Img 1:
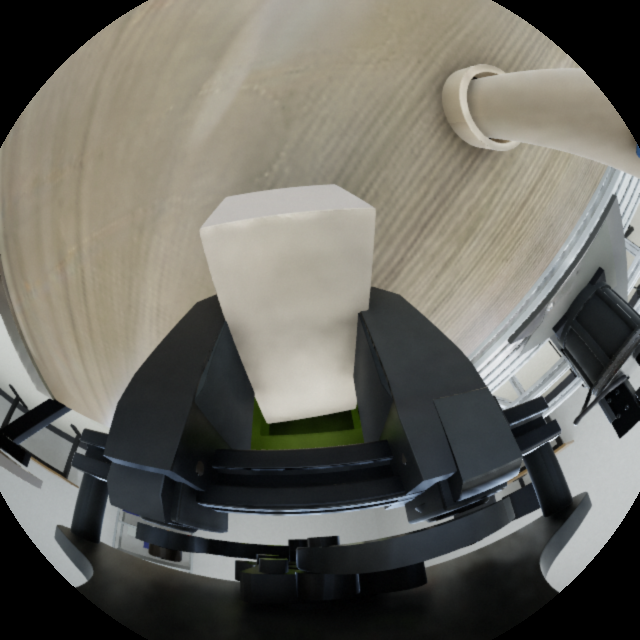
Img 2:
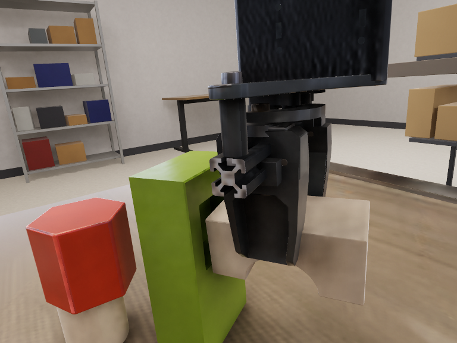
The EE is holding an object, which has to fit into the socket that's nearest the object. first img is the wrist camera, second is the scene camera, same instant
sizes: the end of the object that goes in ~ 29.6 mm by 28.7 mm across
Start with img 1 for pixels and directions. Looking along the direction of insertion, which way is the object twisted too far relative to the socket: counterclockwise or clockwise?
counterclockwise

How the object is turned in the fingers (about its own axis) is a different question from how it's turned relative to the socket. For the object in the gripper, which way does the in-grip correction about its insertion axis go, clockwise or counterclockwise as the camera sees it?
clockwise

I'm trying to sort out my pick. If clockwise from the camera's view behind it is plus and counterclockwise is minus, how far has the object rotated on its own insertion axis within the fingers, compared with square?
-7°

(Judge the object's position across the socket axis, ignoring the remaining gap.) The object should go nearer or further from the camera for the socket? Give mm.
Nearer, 3.4 mm.

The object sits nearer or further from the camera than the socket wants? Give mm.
Further, 3.4 mm.
